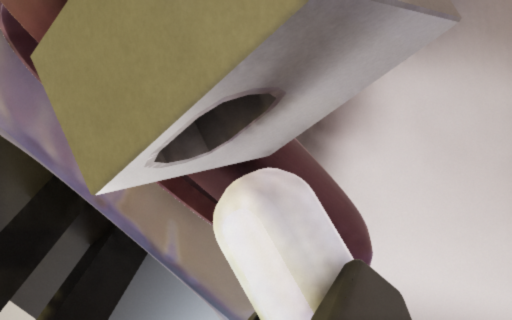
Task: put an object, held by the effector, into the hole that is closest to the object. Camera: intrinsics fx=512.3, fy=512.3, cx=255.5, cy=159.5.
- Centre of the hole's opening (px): (215, 130)
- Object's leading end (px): (242, 177)
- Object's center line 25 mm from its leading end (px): (300, 278)
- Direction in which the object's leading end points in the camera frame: [-0.50, -0.86, 0.13]
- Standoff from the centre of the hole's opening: 7.9 mm
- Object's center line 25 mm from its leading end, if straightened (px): (295, 281)
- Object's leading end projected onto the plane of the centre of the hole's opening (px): (226, 146)

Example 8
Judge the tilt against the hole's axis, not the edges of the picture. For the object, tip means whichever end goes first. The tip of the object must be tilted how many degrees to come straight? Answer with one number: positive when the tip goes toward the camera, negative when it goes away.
-3°

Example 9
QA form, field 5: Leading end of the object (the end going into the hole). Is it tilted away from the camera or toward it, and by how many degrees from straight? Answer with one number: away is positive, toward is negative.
-3°

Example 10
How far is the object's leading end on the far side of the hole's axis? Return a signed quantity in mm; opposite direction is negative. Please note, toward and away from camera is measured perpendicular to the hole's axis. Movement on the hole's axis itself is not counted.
15.7

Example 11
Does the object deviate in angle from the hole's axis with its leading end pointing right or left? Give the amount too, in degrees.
Left, 3 degrees

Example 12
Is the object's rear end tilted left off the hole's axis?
No
